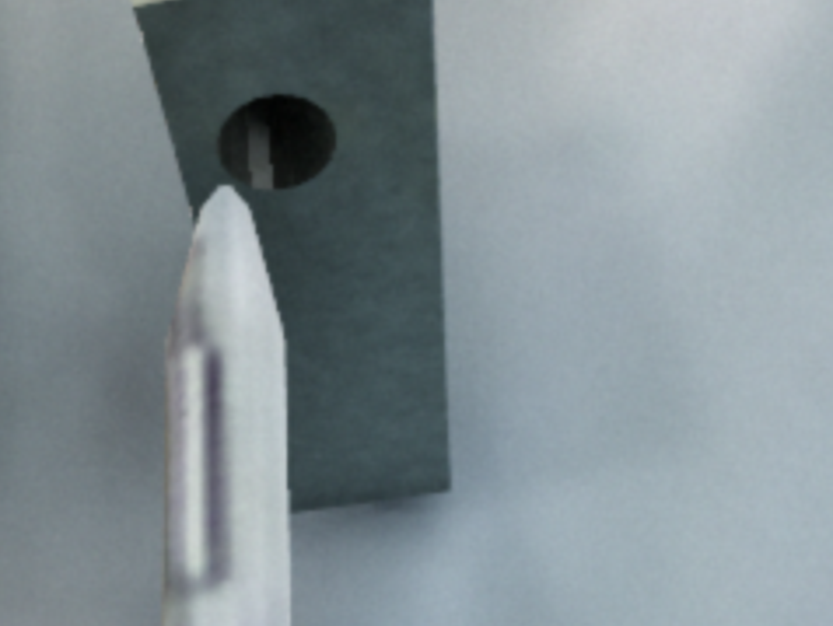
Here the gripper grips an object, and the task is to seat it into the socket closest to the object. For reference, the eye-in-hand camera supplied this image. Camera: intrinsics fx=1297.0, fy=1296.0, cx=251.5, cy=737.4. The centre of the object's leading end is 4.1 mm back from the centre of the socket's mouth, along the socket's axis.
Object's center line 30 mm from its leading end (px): (225, 546)
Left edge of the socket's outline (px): (216, 150)
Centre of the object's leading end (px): (225, 190)
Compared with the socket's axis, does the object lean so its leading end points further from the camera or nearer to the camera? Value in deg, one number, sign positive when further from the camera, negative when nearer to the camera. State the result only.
0
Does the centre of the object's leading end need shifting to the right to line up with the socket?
Yes
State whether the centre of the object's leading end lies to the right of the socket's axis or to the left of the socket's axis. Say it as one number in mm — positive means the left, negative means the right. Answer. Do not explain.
4
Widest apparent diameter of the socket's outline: 120 px
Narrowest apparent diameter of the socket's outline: 94 px
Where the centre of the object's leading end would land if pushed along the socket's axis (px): (222, 147)
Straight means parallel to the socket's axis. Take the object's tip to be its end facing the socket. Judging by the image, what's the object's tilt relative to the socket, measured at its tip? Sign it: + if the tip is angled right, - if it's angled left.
3°
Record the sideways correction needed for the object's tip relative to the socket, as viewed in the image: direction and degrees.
Left, 3°
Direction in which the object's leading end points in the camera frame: [-0.01, -0.93, 0.37]
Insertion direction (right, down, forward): [-0.06, -0.93, 0.37]
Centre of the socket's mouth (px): (276, 144)
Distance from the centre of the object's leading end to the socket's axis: 4 mm
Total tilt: 3°
